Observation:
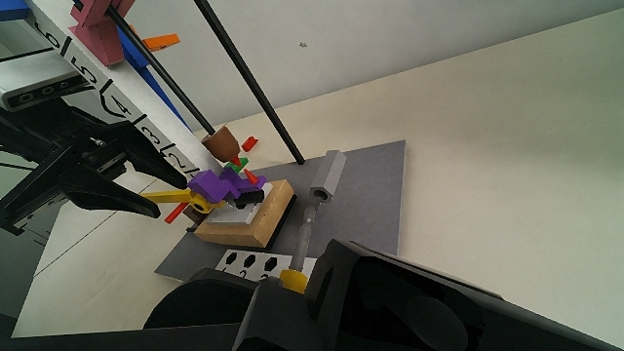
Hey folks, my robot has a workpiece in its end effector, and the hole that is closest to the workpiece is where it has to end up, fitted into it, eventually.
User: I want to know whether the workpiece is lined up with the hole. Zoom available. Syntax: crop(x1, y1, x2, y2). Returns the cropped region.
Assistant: crop(260, 170, 360, 270)
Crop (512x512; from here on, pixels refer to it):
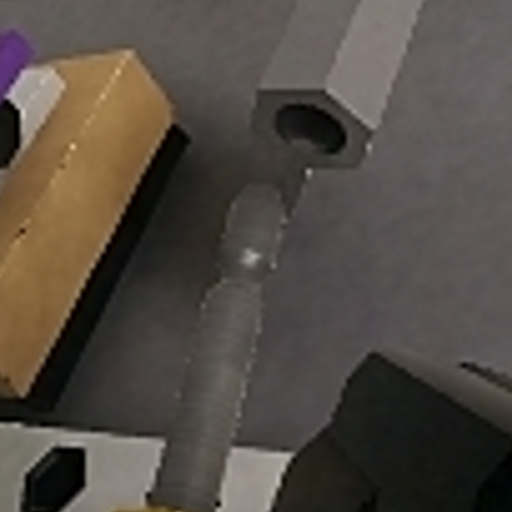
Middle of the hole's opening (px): [309, 130]

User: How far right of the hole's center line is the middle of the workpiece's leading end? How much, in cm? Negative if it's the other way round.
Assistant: -0.24

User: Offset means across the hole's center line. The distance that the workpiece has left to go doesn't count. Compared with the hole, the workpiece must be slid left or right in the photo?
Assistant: Right
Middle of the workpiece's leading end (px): [263, 191]
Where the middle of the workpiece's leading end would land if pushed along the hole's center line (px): [287, 135]

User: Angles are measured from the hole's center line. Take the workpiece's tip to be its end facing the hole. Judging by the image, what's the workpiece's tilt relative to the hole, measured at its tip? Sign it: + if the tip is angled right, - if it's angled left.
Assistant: -7.2°

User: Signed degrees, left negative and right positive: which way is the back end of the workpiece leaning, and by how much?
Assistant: +7.2°
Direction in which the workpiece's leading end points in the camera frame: [0.20, -0.68, 0.70]

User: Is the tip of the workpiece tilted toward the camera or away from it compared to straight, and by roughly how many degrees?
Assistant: Away from the camera, 3.7°
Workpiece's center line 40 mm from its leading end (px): [186, 491]
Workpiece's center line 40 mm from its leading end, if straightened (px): [137, 482]
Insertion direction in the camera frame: [0.33, -0.68, 0.66]

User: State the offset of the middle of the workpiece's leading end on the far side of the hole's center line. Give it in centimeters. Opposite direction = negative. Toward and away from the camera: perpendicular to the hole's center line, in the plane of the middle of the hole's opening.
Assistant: 0.32

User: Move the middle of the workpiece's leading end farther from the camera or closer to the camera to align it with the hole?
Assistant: Closer
